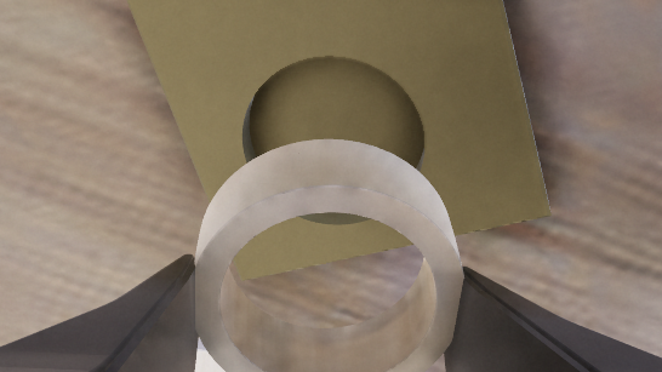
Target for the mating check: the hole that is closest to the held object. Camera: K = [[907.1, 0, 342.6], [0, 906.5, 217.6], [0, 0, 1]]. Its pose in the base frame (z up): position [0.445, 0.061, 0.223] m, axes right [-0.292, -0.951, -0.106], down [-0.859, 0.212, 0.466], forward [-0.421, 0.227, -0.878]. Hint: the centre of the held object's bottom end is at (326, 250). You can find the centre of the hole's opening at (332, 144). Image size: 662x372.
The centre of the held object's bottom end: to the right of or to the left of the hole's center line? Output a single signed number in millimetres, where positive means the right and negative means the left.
4.3

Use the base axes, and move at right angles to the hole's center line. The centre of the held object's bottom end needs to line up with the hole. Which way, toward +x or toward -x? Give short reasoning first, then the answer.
Move to the right ≈ -4.3 mm, along [-0.52, -0.86, 0.00]
Move further from the camera ≈ 17.8 mm, along [-0.86, 0.52, 0.00]
x: -4.3 × -0.52 + 17.8 × -0.86 = -13.1 mm
Answer: -x

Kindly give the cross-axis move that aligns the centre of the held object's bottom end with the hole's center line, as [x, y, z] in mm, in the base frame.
[-13.0, 12.9, 0.0]

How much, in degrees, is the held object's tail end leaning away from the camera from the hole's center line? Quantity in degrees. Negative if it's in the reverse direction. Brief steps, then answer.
Leading end at (326, 250)
10 mm back along its center line: (327, 285)
If it were straight, that would be at (318, 282)
The difference has a component of 1.4 px further from the camera
At about 5.4 px/mm, that's 1.4 / 5.4 = 0.3 mm
Its tail end leans asin(0.3 / 10) = 2° that way, so its leading end points nearer to the camera
Answer: 2

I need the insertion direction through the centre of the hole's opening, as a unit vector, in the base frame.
[0.00, 0.00, -1.00]

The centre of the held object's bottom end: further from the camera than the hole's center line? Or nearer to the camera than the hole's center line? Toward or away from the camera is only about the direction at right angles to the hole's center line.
nearer

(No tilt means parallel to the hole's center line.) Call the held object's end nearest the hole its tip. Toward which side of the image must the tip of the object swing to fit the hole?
Right

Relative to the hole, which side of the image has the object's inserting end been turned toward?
Left

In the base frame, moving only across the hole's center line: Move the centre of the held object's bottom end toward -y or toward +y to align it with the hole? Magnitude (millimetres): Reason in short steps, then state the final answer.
Move to the right ≈ -4.3 mm, along [-0.52, -0.86, 0.00]
Move further from the camera ≈ 17.8 mm, along [-0.86, 0.52, 0.00]
y: -4.3 × -0.86 + 17.8 × 0.52 = 13.0 mm
Answer: +y, 13.0 mm
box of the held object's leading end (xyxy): [199, 138, 452, 347]
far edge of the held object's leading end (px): (298, 346)
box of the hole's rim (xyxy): [242, 56, 424, 224]
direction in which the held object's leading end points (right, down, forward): [-0.04, -0.52, 0.85]
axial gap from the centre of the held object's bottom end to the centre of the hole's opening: 81.3 mm
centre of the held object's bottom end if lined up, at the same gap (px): (278, 328)
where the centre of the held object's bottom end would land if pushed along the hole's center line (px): (366, 84)
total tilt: 9 degrees
